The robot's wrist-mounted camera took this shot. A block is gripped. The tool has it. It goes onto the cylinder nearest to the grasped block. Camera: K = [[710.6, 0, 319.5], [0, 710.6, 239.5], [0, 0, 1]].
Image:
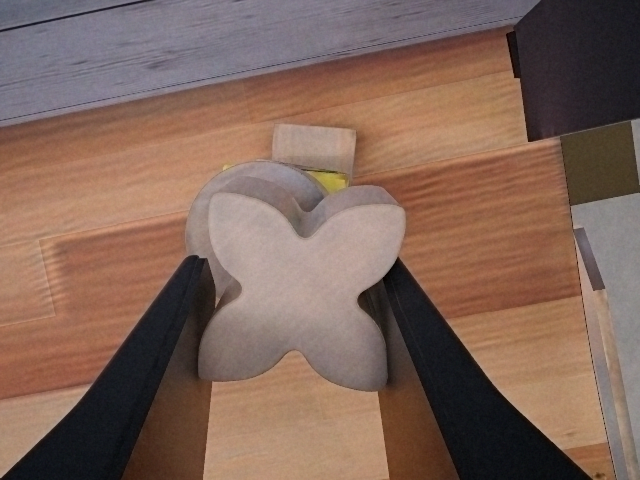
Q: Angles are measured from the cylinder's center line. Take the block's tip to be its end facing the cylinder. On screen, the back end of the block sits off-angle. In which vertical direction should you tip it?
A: Up
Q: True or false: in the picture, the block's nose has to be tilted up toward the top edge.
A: False
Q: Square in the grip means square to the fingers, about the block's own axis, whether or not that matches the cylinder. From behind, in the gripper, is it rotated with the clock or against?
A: with
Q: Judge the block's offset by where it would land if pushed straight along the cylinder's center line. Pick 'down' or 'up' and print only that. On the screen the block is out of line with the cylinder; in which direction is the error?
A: down
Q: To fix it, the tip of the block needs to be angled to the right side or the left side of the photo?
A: It needs to be angled to the right side.
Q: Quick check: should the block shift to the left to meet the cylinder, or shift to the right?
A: It should shift to the left.
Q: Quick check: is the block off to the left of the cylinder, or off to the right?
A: It's off to the right.
